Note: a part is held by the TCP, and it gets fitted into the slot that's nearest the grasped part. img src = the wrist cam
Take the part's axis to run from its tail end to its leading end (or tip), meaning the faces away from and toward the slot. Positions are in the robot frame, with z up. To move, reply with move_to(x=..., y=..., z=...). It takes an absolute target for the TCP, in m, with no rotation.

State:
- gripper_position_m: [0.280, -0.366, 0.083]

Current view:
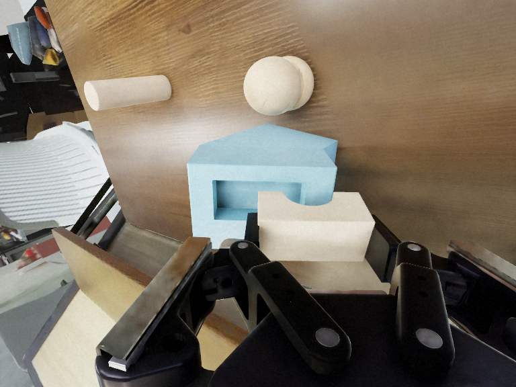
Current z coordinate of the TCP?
0.083 m
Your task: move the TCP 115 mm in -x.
move_to(x=0.165, y=-0.366, z=0.083)
